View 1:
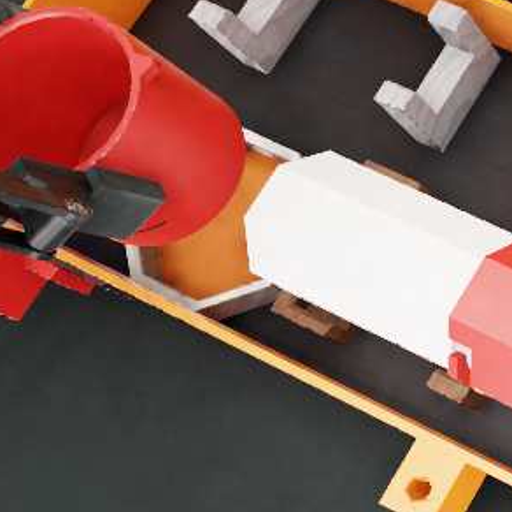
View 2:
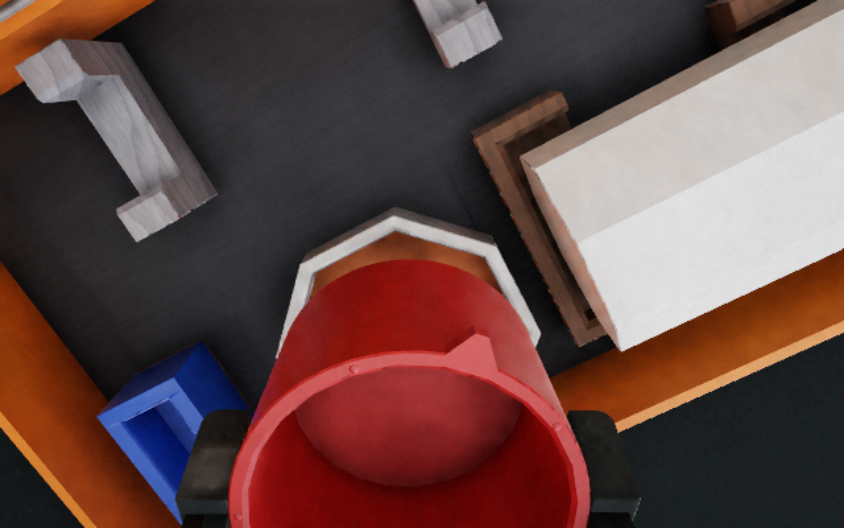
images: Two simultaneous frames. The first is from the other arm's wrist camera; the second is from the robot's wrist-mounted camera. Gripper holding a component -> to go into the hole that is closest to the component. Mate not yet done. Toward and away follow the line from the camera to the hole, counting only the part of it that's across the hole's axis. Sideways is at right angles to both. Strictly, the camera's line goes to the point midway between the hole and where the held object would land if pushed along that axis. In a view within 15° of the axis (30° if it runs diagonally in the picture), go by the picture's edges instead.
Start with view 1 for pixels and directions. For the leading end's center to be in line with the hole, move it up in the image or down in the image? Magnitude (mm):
Down, 5.5 mm

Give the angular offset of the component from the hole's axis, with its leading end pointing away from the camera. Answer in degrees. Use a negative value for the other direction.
1

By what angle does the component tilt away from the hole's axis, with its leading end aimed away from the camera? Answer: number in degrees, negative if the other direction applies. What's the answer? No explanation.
1

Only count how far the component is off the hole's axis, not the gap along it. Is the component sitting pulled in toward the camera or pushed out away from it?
Pulled in toward the camera, 3.1 mm.

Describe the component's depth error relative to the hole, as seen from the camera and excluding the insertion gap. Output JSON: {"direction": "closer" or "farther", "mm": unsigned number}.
{"direction": "closer", "mm": 3.1}

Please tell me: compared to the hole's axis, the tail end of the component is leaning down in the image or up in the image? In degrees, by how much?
Down, 2 degrees
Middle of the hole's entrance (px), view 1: [215, 215]
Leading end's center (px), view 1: [162, 164]
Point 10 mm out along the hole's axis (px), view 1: [193, 203]
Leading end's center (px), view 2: [408, 380]
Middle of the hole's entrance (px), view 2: [407, 346]
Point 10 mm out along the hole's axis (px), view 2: [407, 363]
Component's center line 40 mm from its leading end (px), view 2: [410, 506]
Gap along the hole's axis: 30.9 mm
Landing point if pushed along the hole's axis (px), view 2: [410, 324]
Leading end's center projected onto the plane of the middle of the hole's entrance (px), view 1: [231, 207]

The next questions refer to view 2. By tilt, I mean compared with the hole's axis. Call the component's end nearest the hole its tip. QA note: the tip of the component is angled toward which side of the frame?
Left

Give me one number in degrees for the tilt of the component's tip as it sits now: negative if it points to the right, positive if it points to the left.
+2°
